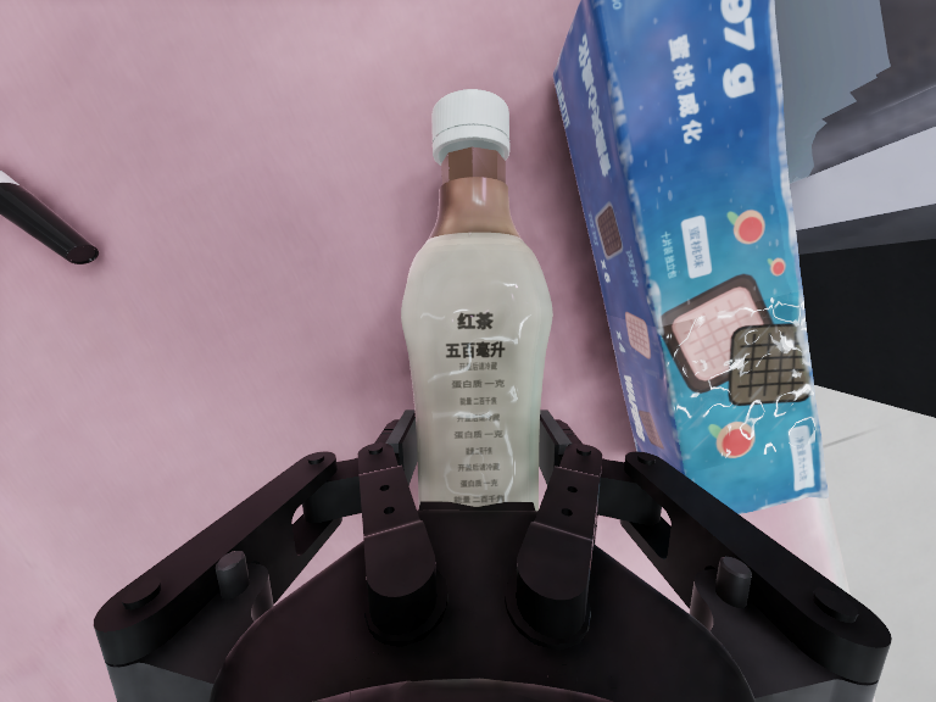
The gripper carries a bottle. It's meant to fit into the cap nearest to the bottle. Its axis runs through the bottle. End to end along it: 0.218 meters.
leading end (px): (473,162)
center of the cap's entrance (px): (471,156)
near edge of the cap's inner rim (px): (470,139)
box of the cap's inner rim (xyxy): [437, 140, 504, 170]
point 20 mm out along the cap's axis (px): (471,208)
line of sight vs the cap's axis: 68 degrees
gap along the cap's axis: 3.0 mm
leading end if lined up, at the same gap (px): (471,164)
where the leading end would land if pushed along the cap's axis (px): (473,154)
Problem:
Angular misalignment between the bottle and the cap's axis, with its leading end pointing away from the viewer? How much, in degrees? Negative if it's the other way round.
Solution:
+1
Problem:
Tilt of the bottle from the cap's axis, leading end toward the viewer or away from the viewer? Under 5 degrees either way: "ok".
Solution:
ok
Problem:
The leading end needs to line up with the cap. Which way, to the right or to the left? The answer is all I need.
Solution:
left
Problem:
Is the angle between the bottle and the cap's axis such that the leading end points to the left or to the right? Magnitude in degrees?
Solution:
0 degrees
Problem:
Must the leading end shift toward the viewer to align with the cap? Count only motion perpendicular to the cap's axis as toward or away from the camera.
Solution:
no
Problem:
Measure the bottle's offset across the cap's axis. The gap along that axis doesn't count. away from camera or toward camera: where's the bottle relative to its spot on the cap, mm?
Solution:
toward camera, 2.1 mm
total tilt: 1 degree
